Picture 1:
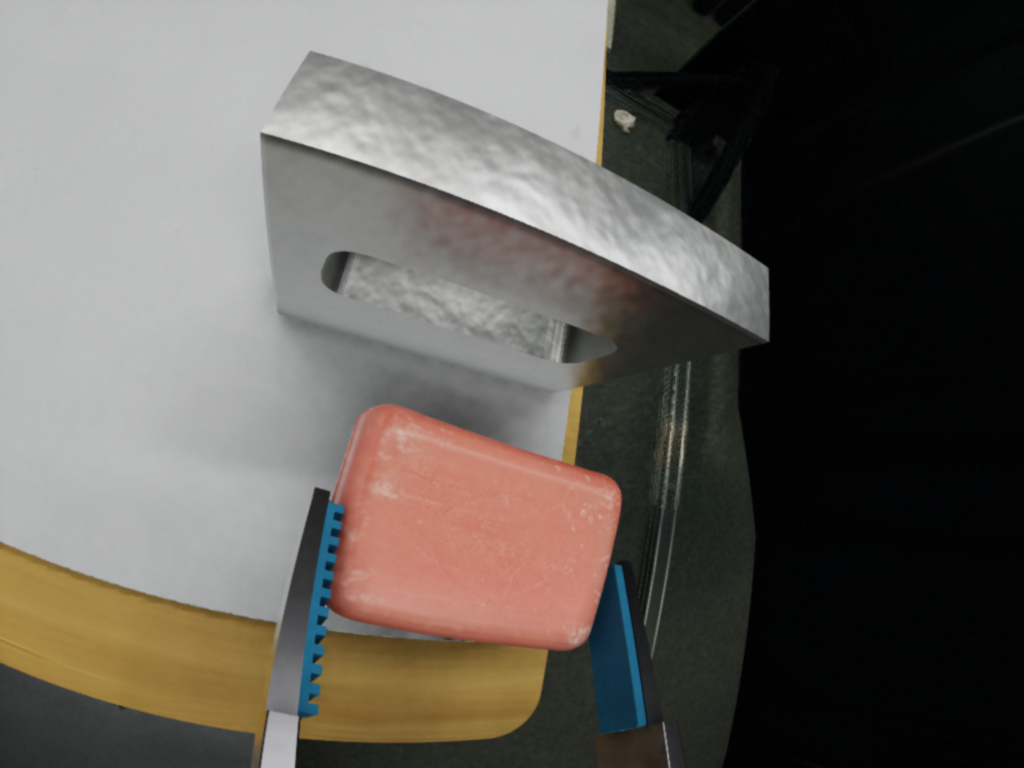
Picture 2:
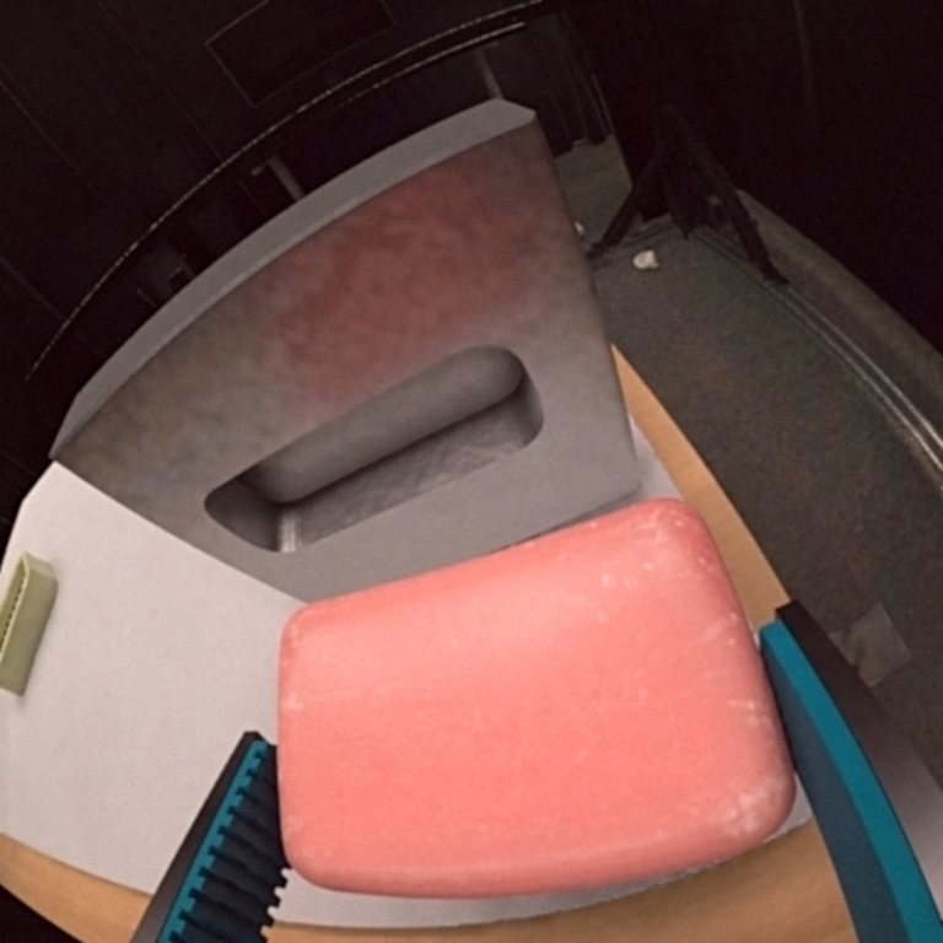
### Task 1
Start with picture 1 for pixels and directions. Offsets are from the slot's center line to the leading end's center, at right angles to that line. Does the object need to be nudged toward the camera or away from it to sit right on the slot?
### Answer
Toward it

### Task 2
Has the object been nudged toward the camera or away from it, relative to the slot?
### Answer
Away from it

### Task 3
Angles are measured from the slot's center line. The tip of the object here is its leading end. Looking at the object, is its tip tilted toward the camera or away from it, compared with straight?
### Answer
away

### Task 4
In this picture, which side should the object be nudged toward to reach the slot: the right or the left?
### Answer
It should be nudged toward the left.

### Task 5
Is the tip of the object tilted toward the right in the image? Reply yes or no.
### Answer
yes

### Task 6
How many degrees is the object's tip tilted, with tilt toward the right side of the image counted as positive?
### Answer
4°
